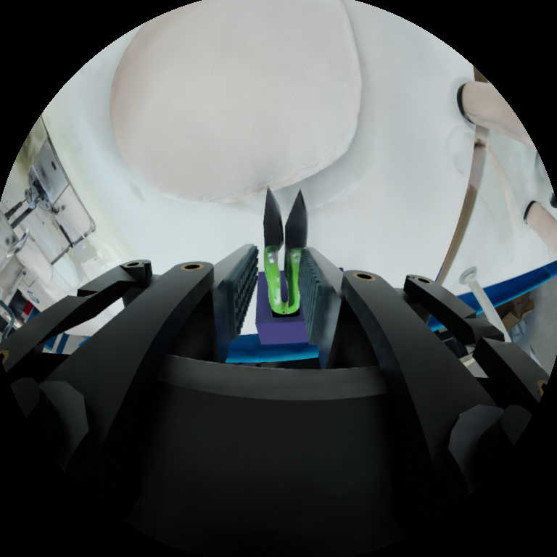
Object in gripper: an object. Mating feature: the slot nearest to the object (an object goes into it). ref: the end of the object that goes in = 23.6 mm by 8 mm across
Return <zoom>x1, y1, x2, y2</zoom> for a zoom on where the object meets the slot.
<zoom>240, 220, 360, 340</zoom>
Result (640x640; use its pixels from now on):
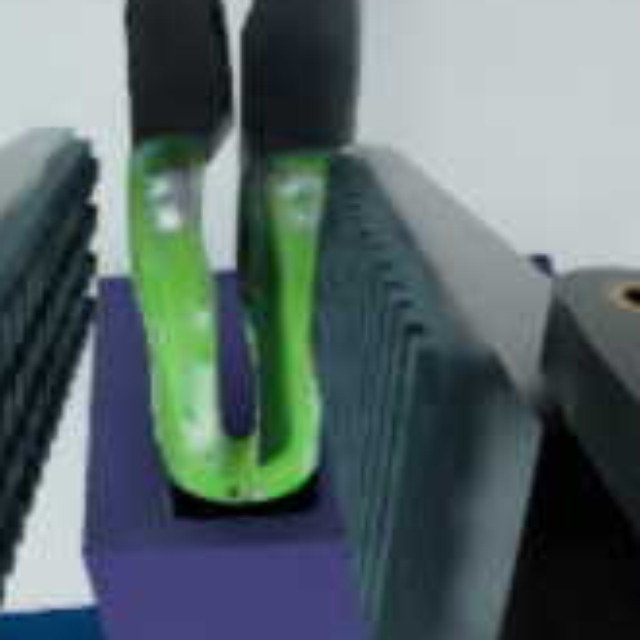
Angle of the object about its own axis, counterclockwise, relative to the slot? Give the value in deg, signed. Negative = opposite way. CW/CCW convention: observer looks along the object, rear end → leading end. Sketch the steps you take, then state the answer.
Across its leading end, its midline runs from [206, 483] to [279, 482]
Matched to the slot, that would run from [206, 484] to [279, 480]
So it's rolled about 2° clockwise
Answer: -2
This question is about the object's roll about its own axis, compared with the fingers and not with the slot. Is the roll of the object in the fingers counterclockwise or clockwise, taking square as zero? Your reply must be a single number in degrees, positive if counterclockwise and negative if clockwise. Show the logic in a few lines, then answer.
Across its leading end, its midline runs from [206, 483] to [279, 482]
Square in the fingers, that would run from [206, 482] to [279, 483]
So it's rolled about 2° counterclockwise
Answer: 2
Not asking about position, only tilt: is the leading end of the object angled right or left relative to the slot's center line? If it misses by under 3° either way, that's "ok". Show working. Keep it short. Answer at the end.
Leading end at [243, 483]
50 mm back along its center line: [233, 269]
If it were straight, that would be at [233, 247]
The difference has a component of 0.3 px left
At about 8.54 px/mm, that's 0.3 / 8.54 = 0.0 mm
Its rear end leans asin(0.0 / 50) = 0° that way
Answer: ok
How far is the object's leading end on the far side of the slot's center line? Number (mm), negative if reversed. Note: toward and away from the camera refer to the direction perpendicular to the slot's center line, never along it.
0.0
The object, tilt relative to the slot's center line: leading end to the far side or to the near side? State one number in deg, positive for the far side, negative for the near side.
4
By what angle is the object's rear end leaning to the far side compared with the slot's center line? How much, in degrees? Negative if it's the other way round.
-4
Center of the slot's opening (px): [243, 494]
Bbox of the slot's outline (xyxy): [166, 469, 319, 519]
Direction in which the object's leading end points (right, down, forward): [0.05, 0.63, 0.78]
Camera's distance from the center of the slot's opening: 16.7 cm
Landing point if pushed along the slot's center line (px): [243, 494]
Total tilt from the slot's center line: 4°
